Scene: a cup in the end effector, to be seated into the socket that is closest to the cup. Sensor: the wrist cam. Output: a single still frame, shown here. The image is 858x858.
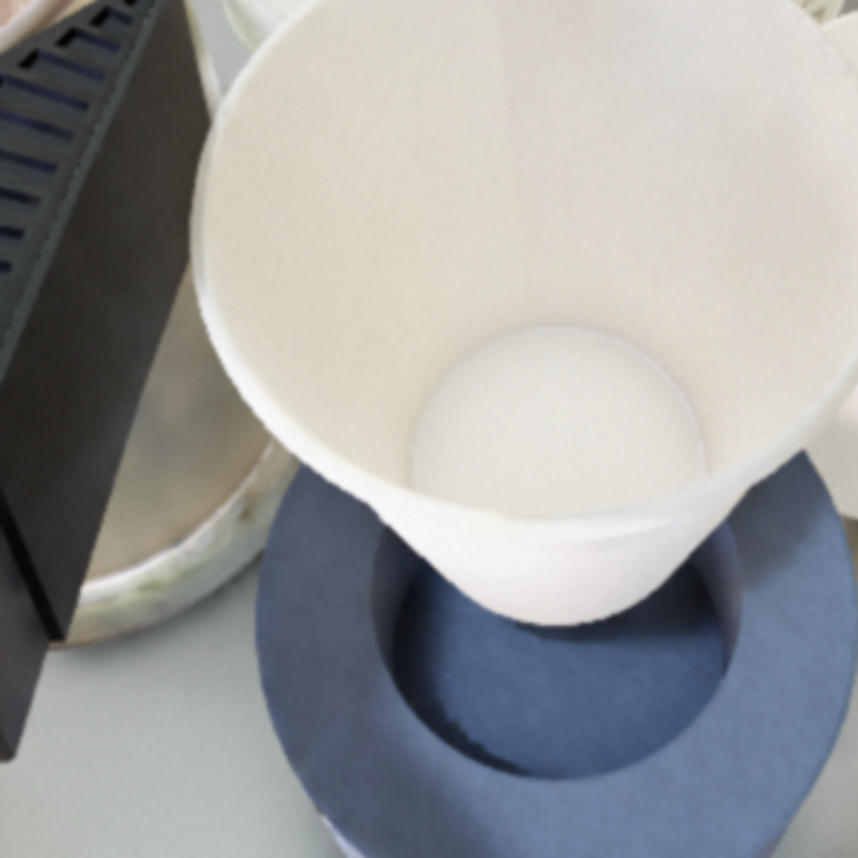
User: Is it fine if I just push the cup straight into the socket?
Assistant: Not yet. Tilt the cup's top 6° further from the camera, pivoting on its leading end. Move the cup 17.3 mm nearer to the camera. Then guide it straight in.
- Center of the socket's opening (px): (556, 578)
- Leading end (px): (557, 472)
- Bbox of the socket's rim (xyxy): [370, 411, 742, 779]
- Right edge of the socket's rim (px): (742, 577)
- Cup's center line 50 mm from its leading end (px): (553, 357)
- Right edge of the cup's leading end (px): (705, 470)
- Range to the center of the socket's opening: 23.2 cm
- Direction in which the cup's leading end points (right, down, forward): [0.02, 0.55, 0.84]
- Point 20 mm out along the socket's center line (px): (556, 531)
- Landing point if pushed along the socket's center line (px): (557, 482)
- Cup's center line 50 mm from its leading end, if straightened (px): (556, 324)
